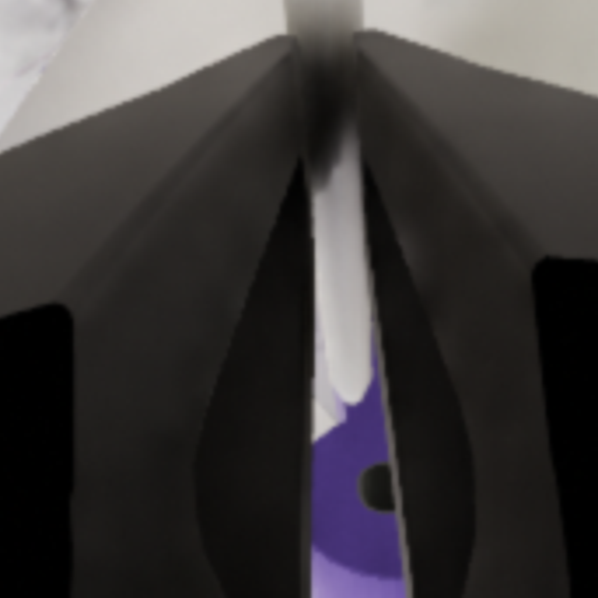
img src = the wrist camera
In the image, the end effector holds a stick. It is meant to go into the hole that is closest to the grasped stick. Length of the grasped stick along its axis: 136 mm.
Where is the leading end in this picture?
(352, 397)
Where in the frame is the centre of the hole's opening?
(395, 486)
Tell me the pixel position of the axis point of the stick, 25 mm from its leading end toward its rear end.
(341, 245)
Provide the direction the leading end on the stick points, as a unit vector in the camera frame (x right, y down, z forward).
[0.06, 0.72, 0.69]
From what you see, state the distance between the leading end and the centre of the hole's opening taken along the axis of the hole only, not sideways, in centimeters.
1.97
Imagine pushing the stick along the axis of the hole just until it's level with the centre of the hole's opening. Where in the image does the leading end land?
(358, 482)
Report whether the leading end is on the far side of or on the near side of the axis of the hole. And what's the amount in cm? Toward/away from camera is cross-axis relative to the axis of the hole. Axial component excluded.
0.10 cm to the far side
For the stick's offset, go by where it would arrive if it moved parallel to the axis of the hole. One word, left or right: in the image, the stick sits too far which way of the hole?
left
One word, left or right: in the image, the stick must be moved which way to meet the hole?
right
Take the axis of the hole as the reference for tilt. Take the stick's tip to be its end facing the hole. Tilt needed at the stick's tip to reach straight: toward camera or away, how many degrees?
Away, 2°
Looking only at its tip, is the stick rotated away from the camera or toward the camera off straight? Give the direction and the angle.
Toward the camera, 2°
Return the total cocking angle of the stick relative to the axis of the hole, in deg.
2
